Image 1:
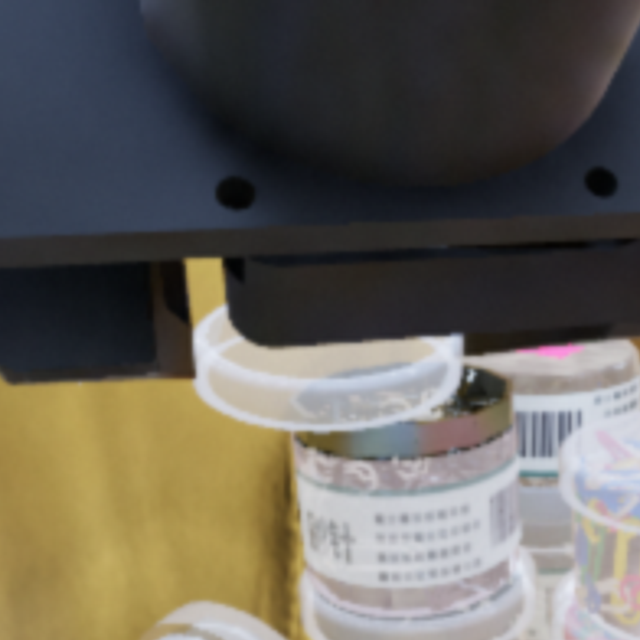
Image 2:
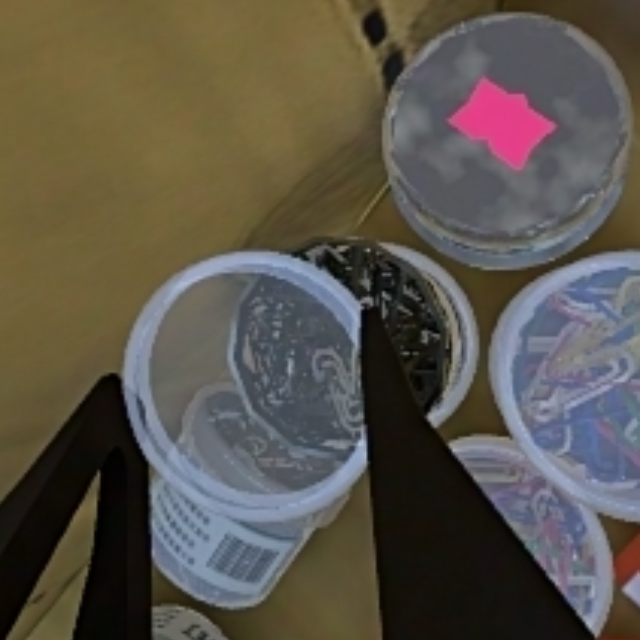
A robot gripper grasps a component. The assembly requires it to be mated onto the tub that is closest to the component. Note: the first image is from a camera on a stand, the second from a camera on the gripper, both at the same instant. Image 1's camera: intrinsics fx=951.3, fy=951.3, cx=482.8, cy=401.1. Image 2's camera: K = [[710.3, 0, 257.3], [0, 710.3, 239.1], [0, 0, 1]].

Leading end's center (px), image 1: (330, 368)
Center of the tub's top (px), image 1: (402, 390)
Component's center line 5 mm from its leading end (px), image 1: (329, 346)
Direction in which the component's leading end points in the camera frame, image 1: [-0.04, 0.89, 0.45]
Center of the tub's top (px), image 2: (331, 346)
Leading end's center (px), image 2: (257, 380)
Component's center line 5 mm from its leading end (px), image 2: (251, 386)
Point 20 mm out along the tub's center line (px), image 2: (307, 349)
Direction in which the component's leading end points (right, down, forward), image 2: [0.26, -0.06, 0.96]
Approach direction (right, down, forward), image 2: [0.33, 0.11, 0.94]
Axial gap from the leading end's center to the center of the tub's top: 7.7 mm
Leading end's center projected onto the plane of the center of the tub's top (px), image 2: (268, 377)
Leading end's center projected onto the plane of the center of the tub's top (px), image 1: (333, 402)

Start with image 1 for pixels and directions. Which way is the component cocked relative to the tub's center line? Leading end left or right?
Left

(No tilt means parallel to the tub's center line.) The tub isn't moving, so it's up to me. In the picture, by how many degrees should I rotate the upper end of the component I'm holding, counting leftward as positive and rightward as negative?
3.2°

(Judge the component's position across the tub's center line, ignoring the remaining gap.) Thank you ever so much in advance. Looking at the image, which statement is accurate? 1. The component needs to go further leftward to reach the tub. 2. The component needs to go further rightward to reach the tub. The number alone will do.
2

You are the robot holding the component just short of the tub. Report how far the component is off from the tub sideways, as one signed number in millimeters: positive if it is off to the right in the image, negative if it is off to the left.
-15.1 mm

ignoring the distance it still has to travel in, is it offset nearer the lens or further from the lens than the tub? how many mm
nearer the lens, 5.7 mm

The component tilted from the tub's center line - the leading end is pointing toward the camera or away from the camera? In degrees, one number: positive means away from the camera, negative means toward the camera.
10.0

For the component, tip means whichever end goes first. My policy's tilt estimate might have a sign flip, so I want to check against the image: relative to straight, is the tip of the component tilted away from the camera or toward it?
The tip is tilted away from the camera.
